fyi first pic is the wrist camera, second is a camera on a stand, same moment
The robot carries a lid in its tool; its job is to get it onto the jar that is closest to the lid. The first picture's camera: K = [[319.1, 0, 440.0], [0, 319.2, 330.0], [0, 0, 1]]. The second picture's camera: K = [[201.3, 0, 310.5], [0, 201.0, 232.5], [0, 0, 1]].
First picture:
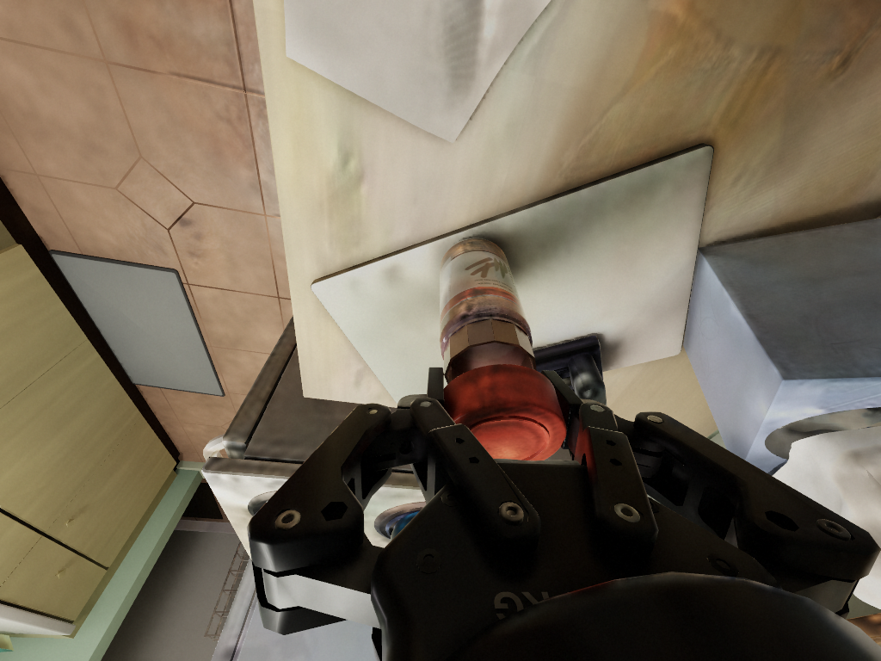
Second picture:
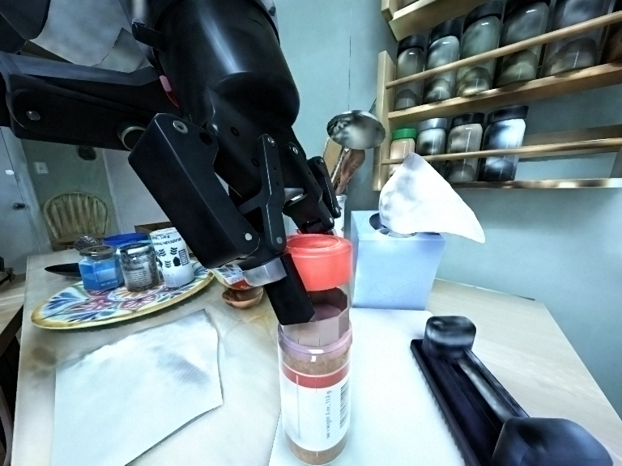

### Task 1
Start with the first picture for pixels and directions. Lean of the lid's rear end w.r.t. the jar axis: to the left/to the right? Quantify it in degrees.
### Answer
right, 0.6 degrees

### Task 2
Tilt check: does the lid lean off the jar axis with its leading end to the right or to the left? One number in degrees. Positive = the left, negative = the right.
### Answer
0.6

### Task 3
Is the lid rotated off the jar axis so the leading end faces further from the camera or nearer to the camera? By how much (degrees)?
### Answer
0.0 degrees

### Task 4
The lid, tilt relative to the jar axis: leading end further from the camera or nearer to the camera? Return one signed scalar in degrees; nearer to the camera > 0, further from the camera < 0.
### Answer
0.0

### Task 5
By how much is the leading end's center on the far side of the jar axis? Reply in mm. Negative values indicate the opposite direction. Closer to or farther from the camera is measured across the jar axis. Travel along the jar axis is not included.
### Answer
-2

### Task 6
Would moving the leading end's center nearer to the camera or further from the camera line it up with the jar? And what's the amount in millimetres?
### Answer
further, 2 mm
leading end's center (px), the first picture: (495, 404)
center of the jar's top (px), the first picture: (490, 374)
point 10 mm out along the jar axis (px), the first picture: (492, 389)
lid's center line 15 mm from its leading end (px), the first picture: (500, 432)
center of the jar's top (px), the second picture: (314, 299)
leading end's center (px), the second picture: (310, 270)
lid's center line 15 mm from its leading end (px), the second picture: (310, 249)
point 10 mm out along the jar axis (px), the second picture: (314, 286)
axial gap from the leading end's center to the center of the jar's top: 21 mm
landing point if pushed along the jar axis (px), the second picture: (311, 298)
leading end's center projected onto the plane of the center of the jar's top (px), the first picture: (490, 371)
